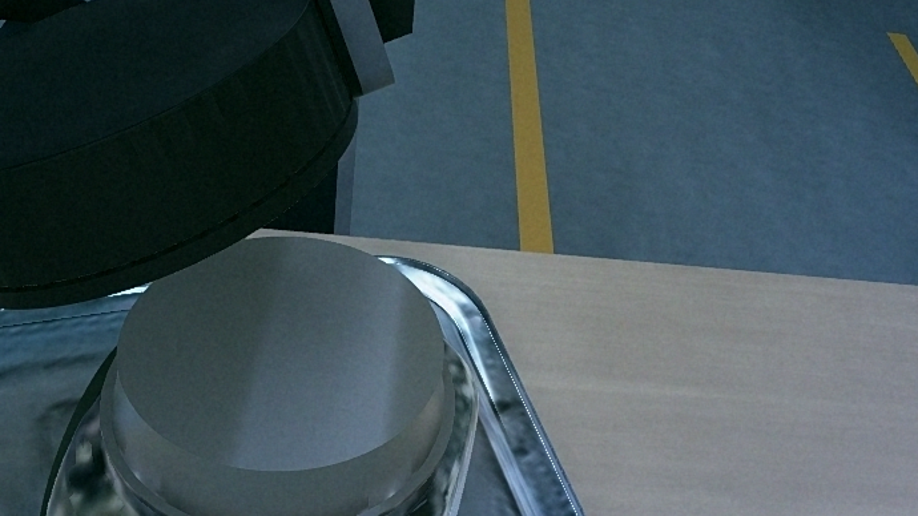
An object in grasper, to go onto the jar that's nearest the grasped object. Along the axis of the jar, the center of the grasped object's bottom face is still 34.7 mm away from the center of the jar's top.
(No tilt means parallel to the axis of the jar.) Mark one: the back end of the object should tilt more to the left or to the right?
right

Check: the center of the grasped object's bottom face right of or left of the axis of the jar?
Left

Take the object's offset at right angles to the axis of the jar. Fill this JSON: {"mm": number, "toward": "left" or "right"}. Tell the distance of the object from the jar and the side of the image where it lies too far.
{"mm": 19.4, "toward": "left"}

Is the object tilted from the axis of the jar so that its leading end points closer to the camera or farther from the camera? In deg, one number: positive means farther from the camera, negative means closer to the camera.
-12

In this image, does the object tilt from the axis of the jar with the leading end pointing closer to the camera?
Yes

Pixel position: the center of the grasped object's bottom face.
[155, 174]

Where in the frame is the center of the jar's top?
[285, 340]

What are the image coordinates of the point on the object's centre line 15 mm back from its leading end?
[110, 85]

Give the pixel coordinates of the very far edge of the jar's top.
[277, 235]

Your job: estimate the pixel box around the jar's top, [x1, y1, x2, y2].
[115, 235, 444, 472]

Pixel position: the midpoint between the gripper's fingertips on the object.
[141, 145]

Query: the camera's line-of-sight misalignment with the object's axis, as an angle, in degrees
68°

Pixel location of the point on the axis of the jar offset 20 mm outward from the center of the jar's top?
[287, 253]

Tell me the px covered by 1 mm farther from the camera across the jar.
4.2

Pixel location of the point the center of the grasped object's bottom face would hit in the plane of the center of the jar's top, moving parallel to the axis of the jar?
[167, 337]

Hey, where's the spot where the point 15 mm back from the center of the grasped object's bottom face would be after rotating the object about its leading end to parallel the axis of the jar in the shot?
[148, 89]

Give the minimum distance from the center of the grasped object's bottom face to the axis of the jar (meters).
0.0195 m
